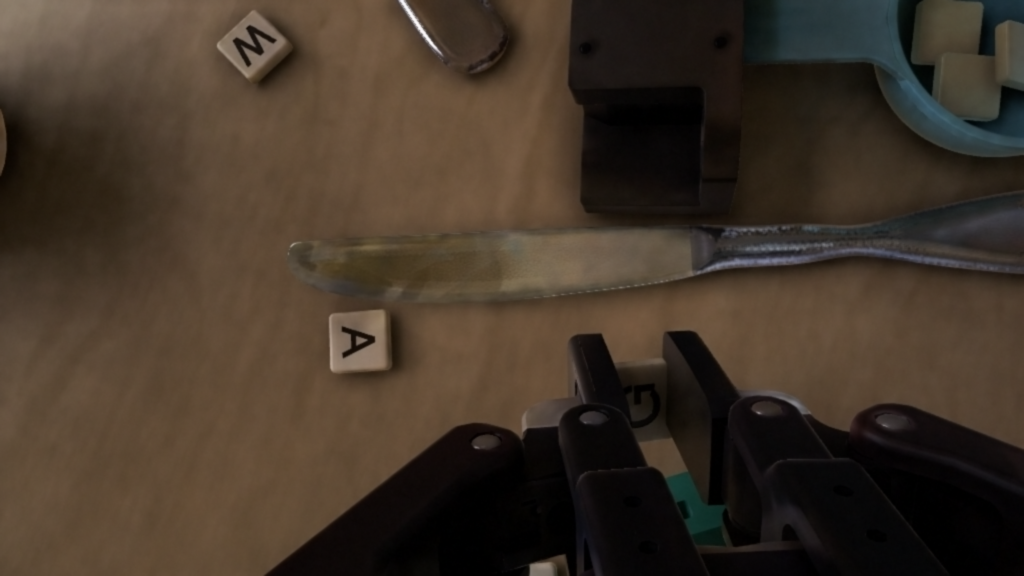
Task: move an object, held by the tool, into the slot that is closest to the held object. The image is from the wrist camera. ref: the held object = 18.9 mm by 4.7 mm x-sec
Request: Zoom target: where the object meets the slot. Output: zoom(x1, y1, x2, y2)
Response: zoom(520, 310, 770, 560)
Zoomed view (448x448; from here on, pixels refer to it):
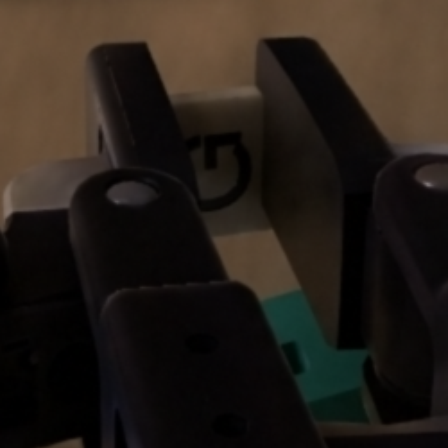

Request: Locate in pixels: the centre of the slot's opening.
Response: [229, 377]

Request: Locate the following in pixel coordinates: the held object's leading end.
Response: [203, 233]

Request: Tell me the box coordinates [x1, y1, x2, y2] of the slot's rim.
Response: [149, 339, 313, 415]

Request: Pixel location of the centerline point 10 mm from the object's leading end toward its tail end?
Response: [202, 161]

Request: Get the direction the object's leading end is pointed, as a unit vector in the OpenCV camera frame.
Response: [0.06, 0.97, 0.24]

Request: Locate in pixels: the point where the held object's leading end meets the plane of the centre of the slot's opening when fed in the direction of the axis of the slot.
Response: [244, 375]

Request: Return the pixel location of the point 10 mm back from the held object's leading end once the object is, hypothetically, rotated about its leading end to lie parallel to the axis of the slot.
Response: [184, 166]

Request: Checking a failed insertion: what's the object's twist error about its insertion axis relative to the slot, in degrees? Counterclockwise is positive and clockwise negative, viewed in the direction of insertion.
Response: 5.3°

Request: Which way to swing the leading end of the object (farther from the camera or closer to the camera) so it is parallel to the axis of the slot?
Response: Farther

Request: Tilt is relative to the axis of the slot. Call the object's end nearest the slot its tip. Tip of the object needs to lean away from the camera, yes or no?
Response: Yes

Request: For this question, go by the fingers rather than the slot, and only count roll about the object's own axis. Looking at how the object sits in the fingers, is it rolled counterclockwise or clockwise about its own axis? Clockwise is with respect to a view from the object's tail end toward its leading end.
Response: Counterclockwise

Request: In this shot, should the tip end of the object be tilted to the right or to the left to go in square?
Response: It should be tilted to the right.

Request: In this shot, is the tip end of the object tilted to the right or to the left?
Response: It's tilted to the left.
